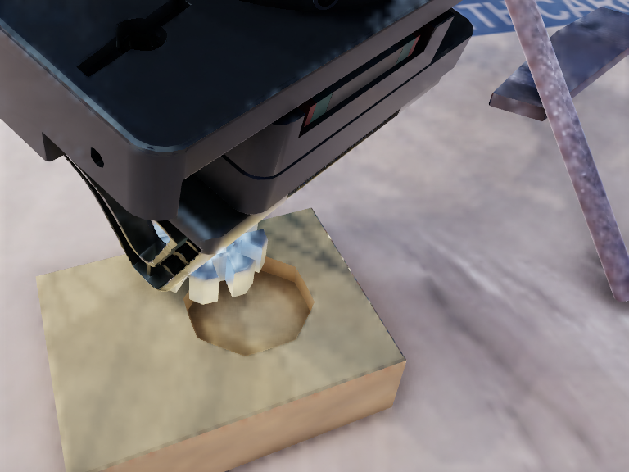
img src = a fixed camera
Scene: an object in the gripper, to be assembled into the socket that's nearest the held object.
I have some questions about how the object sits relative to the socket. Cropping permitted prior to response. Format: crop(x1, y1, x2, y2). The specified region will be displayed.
crop(80, 150, 390, 460)
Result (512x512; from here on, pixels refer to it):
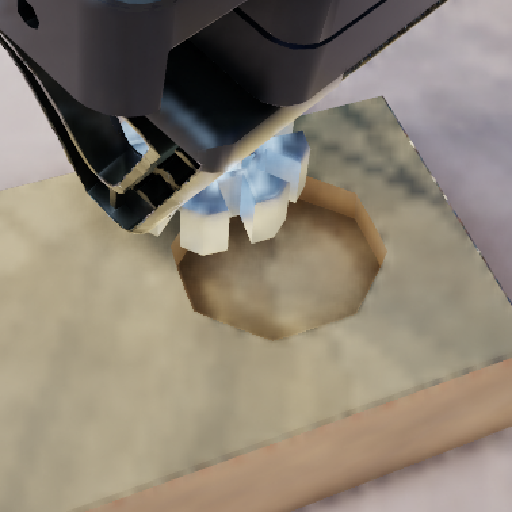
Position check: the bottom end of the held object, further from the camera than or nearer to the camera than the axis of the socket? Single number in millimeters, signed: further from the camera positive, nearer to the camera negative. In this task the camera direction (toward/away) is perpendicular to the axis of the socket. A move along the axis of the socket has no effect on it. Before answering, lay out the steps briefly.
Bottom at (212, 180), socket at (279, 248)
Gap along the axis ≈ 4.1 mm
Pushed straight in, it lands at (214, 196)
Its miss has a component of 56.6 px further from the camera
Scale that way ≈ 4.29 px/mm
Offset = 56.6 / 4.29 = 13.2 mm
Answer: 13.2
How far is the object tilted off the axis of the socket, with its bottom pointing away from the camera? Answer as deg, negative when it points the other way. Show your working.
If it were straight, the object would be seen about 43° from end-on
It's seen about 38° from end-on
Its top leans 43 - 38 = 5° nearer to the camera, so its bottom points further from the camera
Answer: 5
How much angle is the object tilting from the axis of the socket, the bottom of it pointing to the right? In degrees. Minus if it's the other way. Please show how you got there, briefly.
Bottom at (212, 180)
10 mm back along its center line: (214, 145)
If it were straight, that would be at (209, 141)
The difference has a component of 4.7 px to the right
At about 5.9 px/mm, that's 4.7 / 5.9 = 0.8 mm
Its top leans asin(0.8 / 10) = 5° that way, so its bottom points to the left
Answer: -5
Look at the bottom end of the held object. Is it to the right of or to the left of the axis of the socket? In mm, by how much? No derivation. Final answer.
Left, 11.1 mm
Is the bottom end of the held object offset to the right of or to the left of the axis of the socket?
Left
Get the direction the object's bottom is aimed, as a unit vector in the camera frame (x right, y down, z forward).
[-0.15, 0.65, 0.75]
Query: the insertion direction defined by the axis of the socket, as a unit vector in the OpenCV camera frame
[-0.07, 0.70, 0.71]
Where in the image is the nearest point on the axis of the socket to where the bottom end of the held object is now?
(279, 233)
